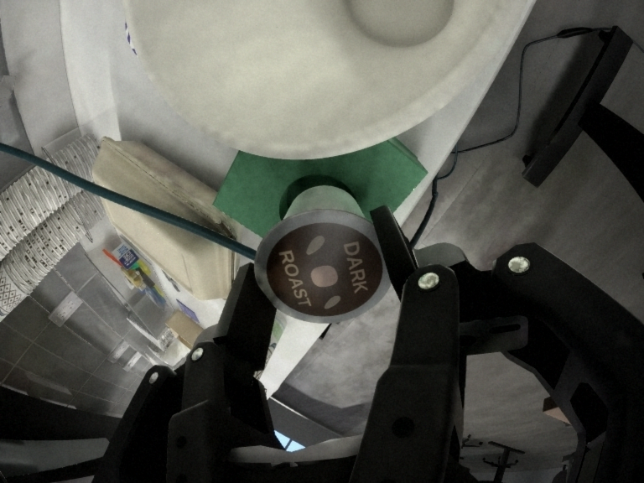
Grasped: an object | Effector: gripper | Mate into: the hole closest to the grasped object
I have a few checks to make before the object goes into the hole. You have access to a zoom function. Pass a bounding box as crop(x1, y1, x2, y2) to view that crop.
crop(240, 140, 400, 300)
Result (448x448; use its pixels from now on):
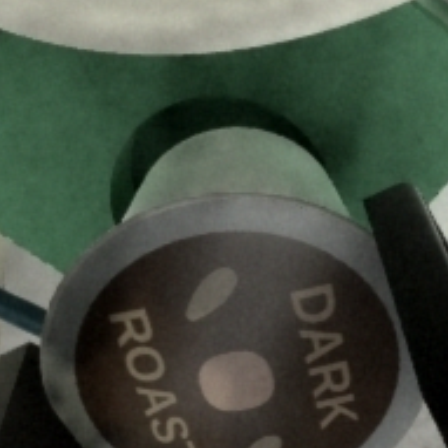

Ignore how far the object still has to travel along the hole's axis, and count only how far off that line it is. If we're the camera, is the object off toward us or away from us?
toward us

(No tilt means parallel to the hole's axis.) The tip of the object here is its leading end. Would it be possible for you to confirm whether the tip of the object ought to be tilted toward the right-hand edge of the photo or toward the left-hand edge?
It ought to be tilted toward the right-hand edge.

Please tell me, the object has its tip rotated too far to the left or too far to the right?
Too far to the left.

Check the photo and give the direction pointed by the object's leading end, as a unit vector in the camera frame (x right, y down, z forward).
[0.01, -0.51, 0.86]

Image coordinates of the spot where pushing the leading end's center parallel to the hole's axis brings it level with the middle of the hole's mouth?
(242, 206)

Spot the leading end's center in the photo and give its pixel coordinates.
(236, 225)

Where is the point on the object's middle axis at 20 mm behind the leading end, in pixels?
(236, 282)

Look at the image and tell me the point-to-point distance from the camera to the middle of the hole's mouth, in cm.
14.7 cm

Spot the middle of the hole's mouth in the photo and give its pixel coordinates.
(219, 205)

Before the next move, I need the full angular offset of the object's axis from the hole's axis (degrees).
7
